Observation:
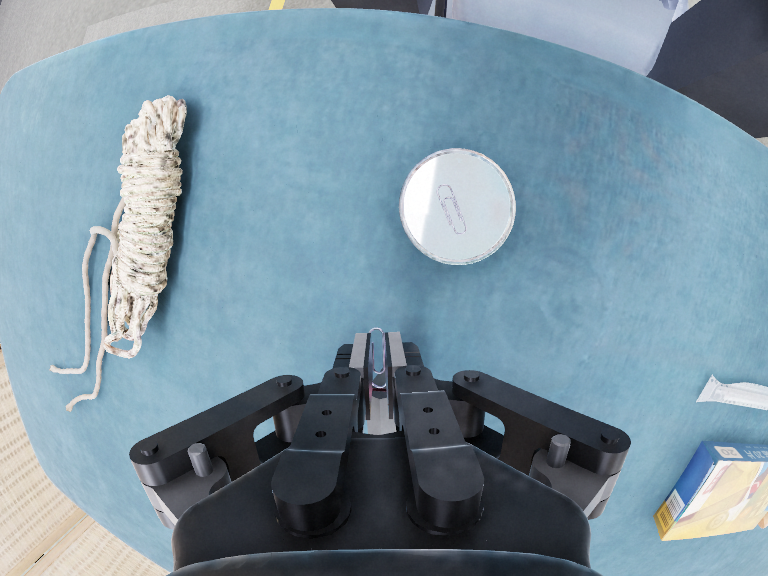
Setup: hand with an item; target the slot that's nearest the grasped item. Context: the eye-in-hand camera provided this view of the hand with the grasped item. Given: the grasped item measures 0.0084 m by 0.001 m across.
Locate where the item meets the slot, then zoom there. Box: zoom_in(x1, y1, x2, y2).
zoom_in(320, 320, 420, 420)
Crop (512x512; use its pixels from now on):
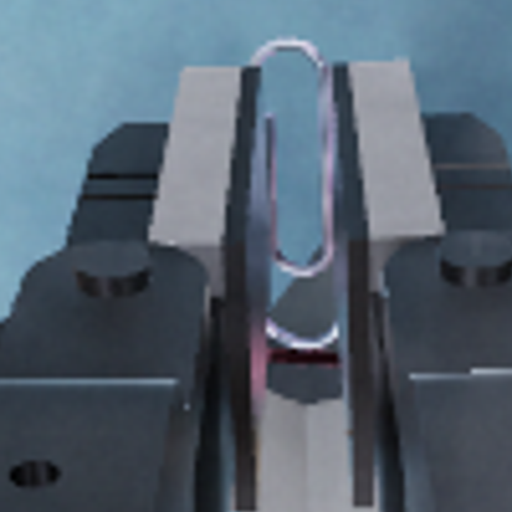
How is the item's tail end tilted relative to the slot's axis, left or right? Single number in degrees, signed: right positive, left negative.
0
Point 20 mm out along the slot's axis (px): (313, 156)
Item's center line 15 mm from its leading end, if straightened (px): (296, 198)
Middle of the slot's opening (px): (322, 358)
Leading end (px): (303, 348)
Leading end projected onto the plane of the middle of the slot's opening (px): (304, 360)
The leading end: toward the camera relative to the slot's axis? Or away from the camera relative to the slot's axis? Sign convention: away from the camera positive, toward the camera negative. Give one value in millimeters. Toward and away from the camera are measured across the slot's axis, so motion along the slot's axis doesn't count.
-0.3
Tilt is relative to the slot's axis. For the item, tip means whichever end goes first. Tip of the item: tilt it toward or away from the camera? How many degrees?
Away, 8°
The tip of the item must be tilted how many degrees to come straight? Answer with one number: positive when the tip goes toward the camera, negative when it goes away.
-8°
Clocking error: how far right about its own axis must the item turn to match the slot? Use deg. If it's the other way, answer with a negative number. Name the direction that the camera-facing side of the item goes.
2
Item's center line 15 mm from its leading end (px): (297, 190)
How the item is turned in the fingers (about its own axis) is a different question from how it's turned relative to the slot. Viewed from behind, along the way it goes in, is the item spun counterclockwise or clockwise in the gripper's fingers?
clockwise
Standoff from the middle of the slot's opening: 1.2 mm
